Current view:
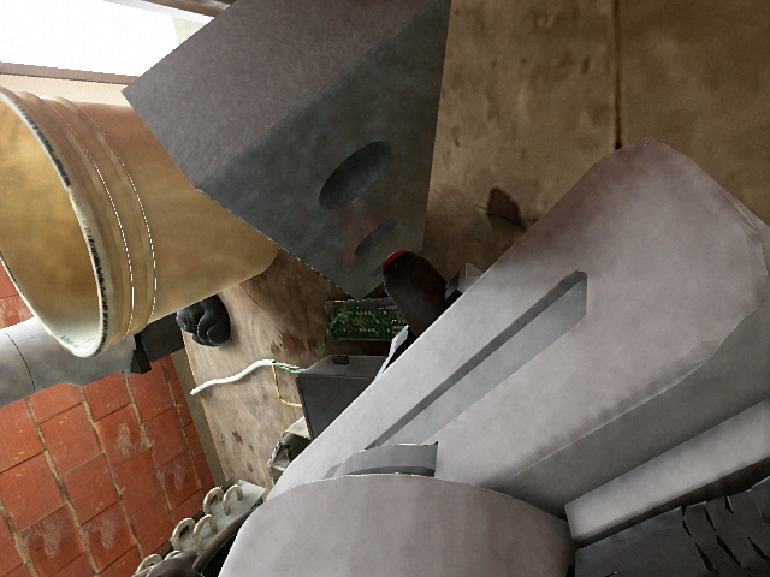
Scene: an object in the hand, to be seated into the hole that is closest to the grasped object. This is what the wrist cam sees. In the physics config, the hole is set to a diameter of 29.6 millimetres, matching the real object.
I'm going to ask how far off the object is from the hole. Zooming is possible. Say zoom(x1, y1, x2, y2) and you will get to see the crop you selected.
zoom(310, 160, 470, 320)
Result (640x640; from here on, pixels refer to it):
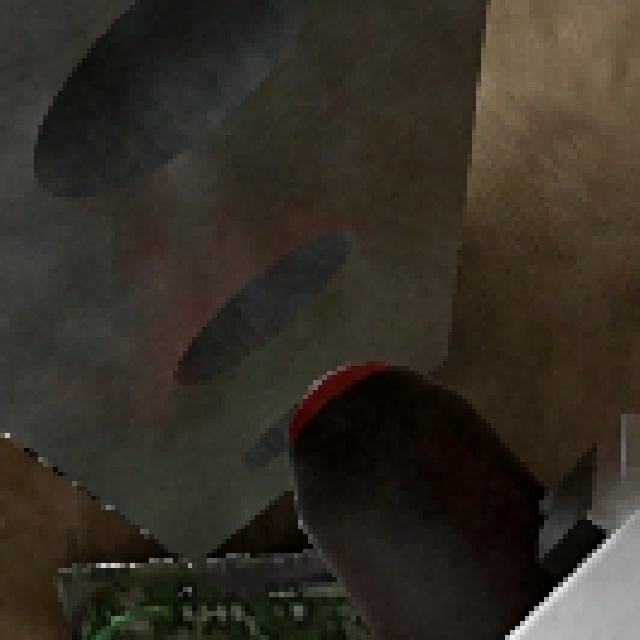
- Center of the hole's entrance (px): (265, 309)
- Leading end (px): (327, 387)
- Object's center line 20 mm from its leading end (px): (417, 506)
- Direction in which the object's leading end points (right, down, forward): [-0.54, -0.75, 0.37]
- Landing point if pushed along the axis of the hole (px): (263, 310)
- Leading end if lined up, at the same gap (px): (329, 387)
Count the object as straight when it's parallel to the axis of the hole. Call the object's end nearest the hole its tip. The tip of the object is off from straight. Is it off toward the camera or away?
away
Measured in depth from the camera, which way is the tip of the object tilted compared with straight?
Away from the camera
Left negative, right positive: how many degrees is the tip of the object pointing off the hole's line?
3°
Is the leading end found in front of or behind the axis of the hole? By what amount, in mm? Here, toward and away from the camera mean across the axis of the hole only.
Hard to tell from this view: somewhere between 3 mm in front and 8 mm behind. I'd look again from closer, or from another side.
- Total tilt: 14°
